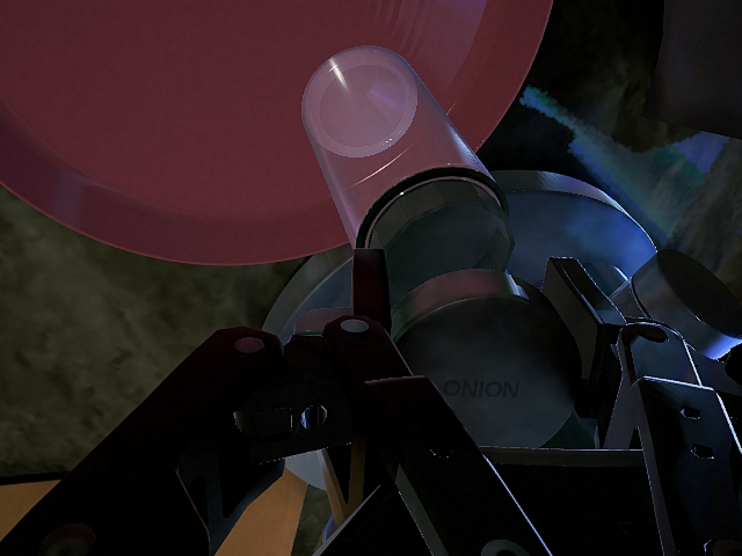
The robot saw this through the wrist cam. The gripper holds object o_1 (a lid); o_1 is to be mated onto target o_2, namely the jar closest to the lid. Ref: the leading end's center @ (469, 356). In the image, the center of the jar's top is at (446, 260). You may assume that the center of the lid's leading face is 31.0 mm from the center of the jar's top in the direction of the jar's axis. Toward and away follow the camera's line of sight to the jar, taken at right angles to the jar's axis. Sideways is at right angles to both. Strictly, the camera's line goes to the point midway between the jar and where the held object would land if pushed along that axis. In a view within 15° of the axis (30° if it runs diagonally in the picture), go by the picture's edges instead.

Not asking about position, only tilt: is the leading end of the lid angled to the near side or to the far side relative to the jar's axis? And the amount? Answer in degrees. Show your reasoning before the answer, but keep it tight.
If it were straight, the lid would be seen about 53° from end-on
It's seen about 32° from end-on
Its tail end leans 53 - 32 = 21° to the near side, so its leading end points to the far side
So: Far side, 21°
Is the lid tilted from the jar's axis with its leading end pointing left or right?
Right
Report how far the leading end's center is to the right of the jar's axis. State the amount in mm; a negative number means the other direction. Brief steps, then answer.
Leading end at (469, 356), jar at (446, 260)
Gap along the axis ≈ 31.0 mm
Pushed straight on, it lands at (425, 269)
Its miss has a component of 23.2 px left
Scale that way ≈ 3.9 px/mm
Offset = 23.2 / 3.9 = 5.9 mm
So: -5.9
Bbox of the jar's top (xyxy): [377, 201, 513, 313]
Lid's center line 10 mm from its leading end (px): (477, 380)
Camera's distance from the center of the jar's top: 17.9 cm
